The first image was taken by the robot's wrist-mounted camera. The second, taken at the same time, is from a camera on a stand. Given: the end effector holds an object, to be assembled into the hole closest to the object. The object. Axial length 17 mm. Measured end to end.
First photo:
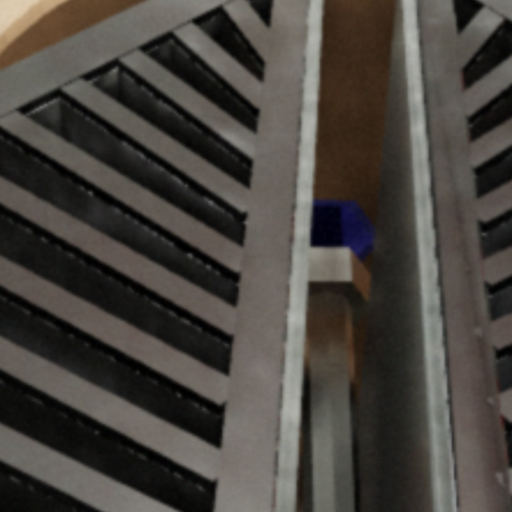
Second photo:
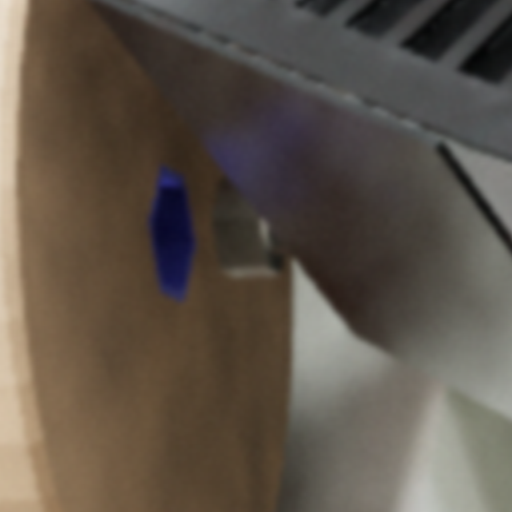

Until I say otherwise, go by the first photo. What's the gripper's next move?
It's lined up and straight, so push it straight in.
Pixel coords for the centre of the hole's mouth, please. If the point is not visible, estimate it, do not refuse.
(318, 238)
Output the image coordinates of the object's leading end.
(324, 274)
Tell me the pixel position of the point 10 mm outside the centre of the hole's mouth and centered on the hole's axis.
(323, 379)
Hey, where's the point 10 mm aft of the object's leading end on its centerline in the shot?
(329, 423)
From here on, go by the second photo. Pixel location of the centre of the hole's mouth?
(172, 233)
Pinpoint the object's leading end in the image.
(226, 227)
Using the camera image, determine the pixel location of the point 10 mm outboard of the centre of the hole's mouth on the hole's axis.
(372, 223)
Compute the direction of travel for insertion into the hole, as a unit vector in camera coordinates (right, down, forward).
[-0.96, 0.05, 0.28]
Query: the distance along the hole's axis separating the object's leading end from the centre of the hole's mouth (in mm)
2.7
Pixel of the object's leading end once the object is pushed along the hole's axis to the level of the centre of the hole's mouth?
(173, 230)
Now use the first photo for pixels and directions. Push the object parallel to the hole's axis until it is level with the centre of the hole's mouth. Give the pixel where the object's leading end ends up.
(322, 238)
